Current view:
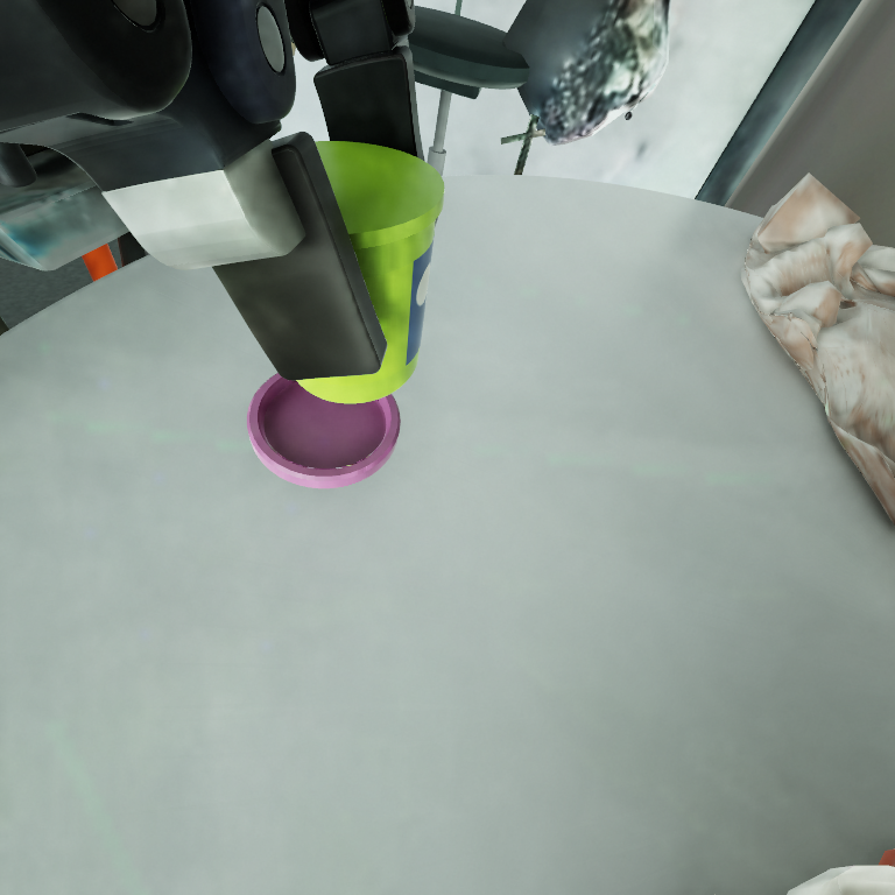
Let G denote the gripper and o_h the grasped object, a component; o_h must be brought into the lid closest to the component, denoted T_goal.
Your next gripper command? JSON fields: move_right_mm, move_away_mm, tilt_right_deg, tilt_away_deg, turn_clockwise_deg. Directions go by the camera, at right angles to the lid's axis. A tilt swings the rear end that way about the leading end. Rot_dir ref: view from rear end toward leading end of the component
{"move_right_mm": -9.4, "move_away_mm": 0.2, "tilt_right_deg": 6, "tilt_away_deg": -3, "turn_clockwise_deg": 0}
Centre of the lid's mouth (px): [325, 412]
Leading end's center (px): [356, 358]
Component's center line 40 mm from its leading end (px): [337, 209]
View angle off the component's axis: 51.1°
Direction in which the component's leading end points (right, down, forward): [-0.07, 0.63, 0.77]
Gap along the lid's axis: 24 mm
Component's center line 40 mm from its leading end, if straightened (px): [358, 215]
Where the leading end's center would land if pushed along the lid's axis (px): [355, 413]
